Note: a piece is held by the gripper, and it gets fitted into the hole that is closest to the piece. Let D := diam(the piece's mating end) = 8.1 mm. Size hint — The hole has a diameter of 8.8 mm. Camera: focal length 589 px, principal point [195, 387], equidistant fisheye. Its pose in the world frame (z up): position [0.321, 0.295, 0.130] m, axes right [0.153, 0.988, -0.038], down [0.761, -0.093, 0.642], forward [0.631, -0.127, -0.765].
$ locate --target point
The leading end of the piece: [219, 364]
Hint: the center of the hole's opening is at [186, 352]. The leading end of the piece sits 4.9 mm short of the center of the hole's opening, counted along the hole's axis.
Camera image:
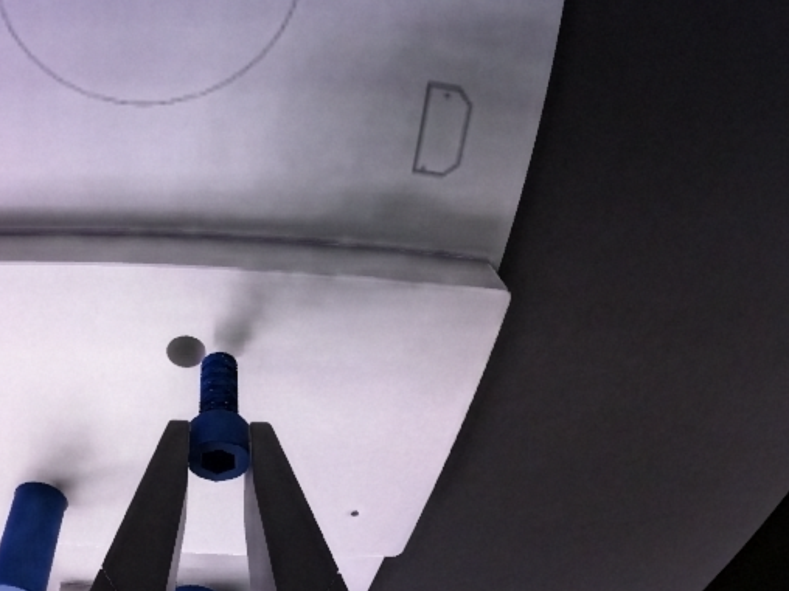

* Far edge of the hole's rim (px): [185, 367]
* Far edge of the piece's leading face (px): [218, 377]
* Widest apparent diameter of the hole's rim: 39 px
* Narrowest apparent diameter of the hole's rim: 31 px
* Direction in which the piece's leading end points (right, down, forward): [0.03, -0.69, 0.73]
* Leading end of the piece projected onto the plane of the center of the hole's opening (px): [219, 351]
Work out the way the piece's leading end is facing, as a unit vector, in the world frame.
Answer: [-0.06, 0.00, -1.00]
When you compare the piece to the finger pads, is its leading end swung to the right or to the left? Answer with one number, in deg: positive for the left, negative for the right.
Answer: -0.8
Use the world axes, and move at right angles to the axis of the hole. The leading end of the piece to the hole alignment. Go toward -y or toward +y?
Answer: -y
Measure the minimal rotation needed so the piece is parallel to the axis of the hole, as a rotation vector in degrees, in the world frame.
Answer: [0, -3, 0]
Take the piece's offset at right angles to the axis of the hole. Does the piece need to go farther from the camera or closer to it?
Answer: Farther from the camera, by 0.7 mm.
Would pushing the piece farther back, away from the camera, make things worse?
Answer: No
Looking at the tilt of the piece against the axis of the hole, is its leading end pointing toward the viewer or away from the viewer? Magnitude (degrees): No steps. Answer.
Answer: Toward, 3.3°
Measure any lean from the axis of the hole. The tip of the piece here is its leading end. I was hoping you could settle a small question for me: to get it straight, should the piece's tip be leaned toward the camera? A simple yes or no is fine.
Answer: No
